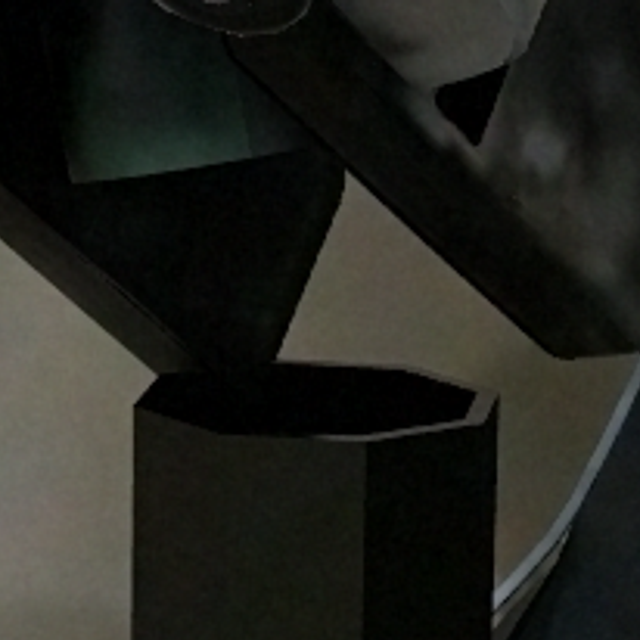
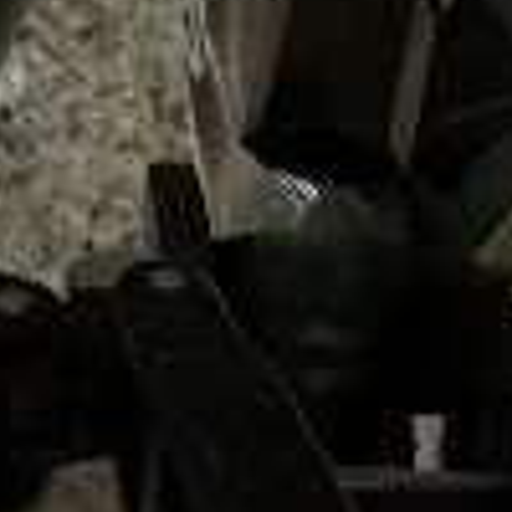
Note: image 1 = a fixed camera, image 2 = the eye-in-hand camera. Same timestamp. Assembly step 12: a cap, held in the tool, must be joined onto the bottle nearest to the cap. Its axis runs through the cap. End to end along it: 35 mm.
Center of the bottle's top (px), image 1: (318, 398)
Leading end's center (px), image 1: (299, 140)
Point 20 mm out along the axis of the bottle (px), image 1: (323, 105)
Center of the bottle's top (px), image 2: (320, 156)
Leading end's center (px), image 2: (295, 260)
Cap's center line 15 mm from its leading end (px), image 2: (297, 362)
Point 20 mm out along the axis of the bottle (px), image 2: (293, 279)
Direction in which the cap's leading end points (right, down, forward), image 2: [0.05, -0.95, 0.32]
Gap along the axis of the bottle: 18.1 mm
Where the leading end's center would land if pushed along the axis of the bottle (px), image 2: (320, 148)
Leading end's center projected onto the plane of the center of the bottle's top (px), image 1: (294, 407)
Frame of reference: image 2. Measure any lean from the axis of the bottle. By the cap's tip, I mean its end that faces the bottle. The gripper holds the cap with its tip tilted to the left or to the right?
The tip is tilted to the left.
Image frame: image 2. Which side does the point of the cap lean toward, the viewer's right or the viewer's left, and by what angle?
The viewer's left, 13°
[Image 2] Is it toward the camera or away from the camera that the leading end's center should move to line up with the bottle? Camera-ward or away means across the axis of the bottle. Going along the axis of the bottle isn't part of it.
Away
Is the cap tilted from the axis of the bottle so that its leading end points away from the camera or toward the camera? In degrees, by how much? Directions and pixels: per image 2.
0 deg
